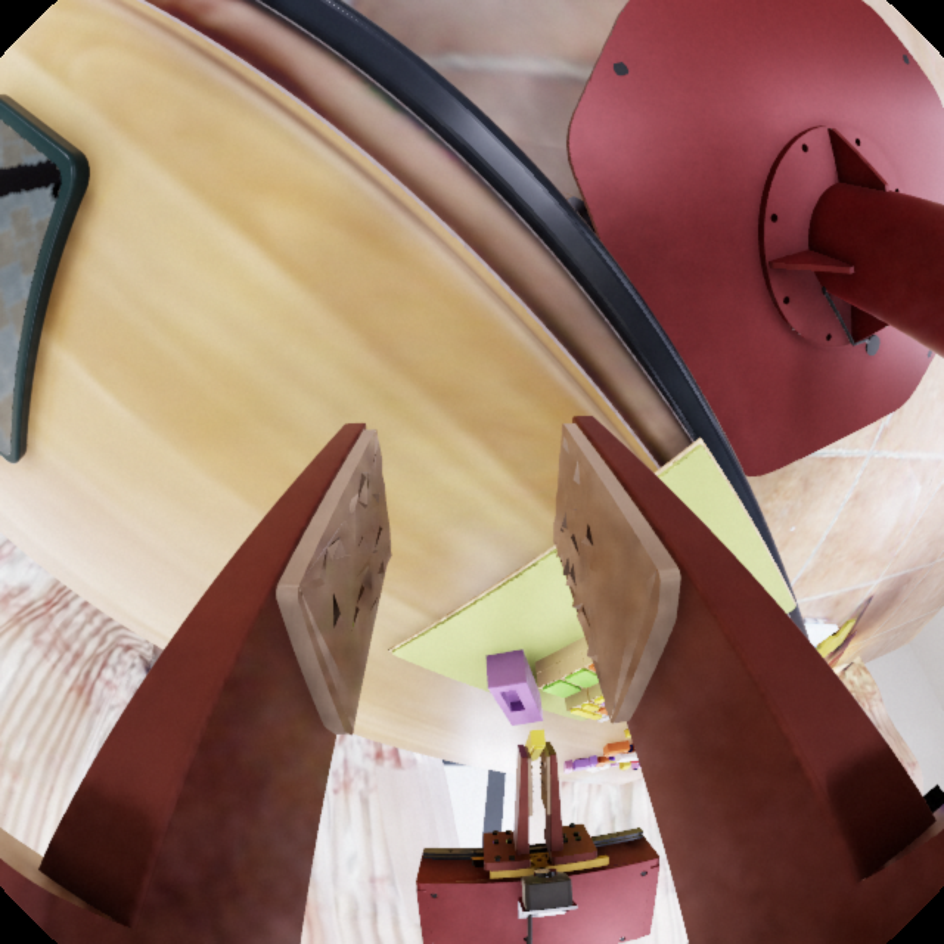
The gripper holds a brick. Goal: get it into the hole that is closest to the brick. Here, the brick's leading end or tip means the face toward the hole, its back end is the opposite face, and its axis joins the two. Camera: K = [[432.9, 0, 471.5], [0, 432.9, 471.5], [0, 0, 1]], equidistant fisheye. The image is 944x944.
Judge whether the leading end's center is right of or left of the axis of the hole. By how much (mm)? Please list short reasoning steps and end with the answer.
Leading end at [534, 737], hole at [513, 701]
Gap along the axis ≈ 18.1 mm
Pushed straight in, it lands at [530, 710]
Its miss has a component of 16.7 px right
Scale that way ≈ 1.69 px/mm
Offset = 16.7 / 1.69 = 9.9 mm
=> 9.9 mm right
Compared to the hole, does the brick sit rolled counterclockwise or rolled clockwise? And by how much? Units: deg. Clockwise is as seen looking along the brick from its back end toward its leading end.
15° clockwise
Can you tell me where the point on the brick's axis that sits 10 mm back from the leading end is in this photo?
[535, 753]
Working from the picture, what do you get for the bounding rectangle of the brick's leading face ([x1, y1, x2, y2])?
[524, 729, 544, 745]
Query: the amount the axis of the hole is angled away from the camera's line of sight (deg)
68
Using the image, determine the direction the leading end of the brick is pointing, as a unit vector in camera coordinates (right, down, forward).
[-0.03, -0.62, 0.79]
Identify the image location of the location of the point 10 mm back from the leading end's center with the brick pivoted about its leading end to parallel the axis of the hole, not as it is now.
[535, 753]
